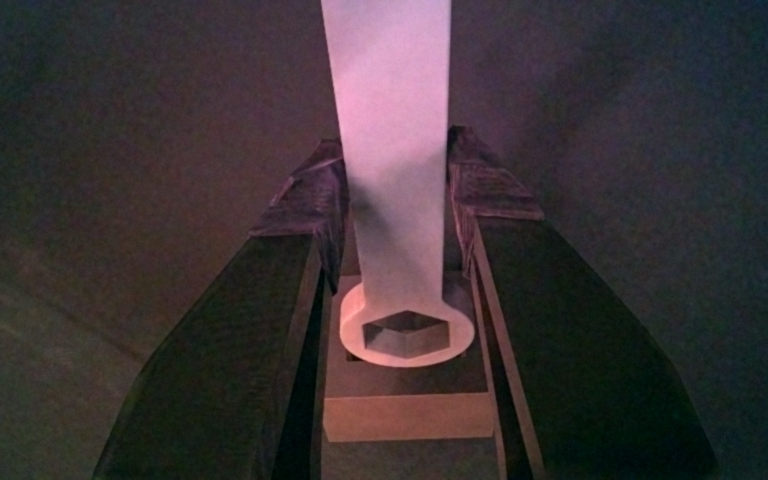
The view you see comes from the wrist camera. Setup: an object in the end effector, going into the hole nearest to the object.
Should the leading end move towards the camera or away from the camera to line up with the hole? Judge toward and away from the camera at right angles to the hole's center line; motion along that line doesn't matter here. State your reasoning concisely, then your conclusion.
Leading end at [408, 353], hole at [405, 344]
Gap along the axis ≈ 12.1 mm
Pushed straight in, it lands at [409, 371]
Its miss has a component of 27.2 px towards the camera
Scale that way ≈ 2.8 px/mm
Offset = 27.2 / 2.8 = 9.7 mm
Final answer: Away
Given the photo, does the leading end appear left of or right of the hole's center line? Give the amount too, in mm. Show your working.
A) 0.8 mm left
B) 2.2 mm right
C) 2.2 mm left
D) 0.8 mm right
Leading end at [408, 353], hole at [405, 344]
Gap along the axis ≈ 12.1 mm
Pushed straight in, it lands at [409, 371]
Its miss has a component of 2.6 px right
Scale that way ≈ 3.09 px/mm
Offset = 2.6 / 3.09 = 0.8 mm
Final answer: D
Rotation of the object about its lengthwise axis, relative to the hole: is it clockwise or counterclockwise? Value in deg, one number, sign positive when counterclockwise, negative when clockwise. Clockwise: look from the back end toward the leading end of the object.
-1
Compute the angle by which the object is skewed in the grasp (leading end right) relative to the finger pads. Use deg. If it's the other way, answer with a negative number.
0
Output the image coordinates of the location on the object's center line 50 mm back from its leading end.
[403, 257]
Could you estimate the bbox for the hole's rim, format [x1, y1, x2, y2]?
[346, 328, 466, 361]
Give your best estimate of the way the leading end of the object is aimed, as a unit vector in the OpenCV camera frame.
[0.06, 0.61, 0.79]
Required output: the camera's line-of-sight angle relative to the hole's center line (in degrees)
28°
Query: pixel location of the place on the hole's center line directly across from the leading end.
[404, 326]
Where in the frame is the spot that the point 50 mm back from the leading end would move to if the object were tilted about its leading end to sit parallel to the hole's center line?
[403, 257]
